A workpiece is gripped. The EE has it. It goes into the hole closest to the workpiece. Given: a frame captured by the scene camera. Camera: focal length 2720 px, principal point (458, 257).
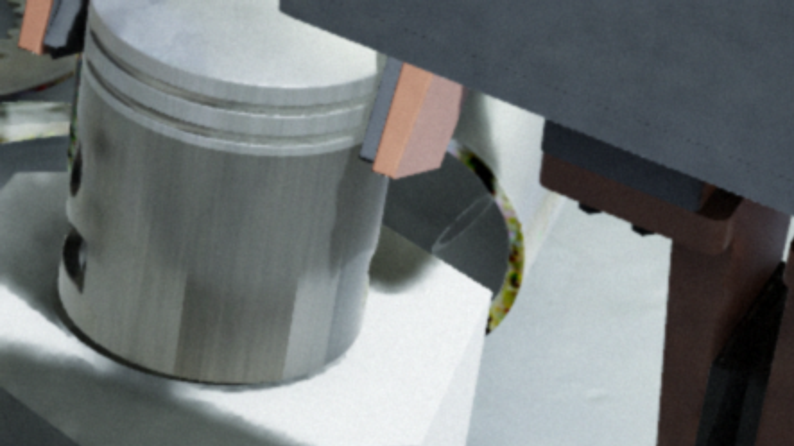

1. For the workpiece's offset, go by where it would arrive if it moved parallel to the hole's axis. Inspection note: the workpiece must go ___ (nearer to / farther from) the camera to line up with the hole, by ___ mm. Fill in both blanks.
Farther from, 3 mm
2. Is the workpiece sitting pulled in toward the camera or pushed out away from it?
Pulled in toward the camera, 3 mm.
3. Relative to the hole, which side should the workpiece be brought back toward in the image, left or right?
Left
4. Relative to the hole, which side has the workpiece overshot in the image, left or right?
Right
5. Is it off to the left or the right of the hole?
right
